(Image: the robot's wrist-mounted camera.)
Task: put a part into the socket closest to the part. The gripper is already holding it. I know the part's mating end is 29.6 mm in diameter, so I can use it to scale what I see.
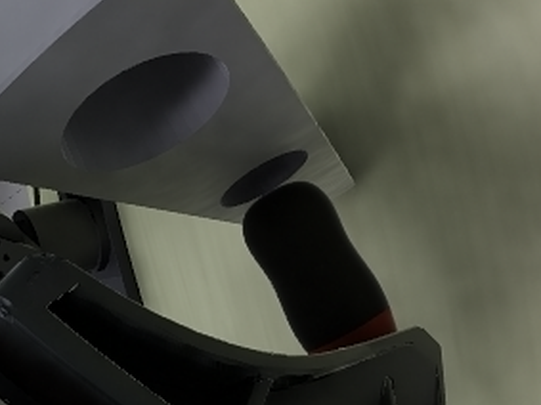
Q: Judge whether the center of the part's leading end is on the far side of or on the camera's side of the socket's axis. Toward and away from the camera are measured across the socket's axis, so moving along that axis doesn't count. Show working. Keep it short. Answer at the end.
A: Leading end at (272, 194), socket at (264, 179)
Gap along the axis ≈ 3.1 mm
Pushed straight in, it lands at (267, 186)
Its miss has a component of 7.2 px away from the camera
Scale that way ≈ 0.86 px/mm
Offset = 7.2 / 0.86 = 8.4 mm
Final answer: far side

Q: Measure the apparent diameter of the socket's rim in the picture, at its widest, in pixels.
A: 101 px

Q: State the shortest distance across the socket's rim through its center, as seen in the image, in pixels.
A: 28 px

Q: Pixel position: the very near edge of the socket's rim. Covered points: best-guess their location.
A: (256, 166)

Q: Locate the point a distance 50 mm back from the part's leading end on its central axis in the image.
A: (351, 334)

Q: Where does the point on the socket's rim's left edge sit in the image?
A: (221, 206)

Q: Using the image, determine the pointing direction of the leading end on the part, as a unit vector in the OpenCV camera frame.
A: [-0.48, -0.86, 0.19]

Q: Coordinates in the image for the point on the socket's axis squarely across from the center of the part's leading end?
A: (269, 188)

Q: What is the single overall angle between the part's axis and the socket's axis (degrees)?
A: 1°
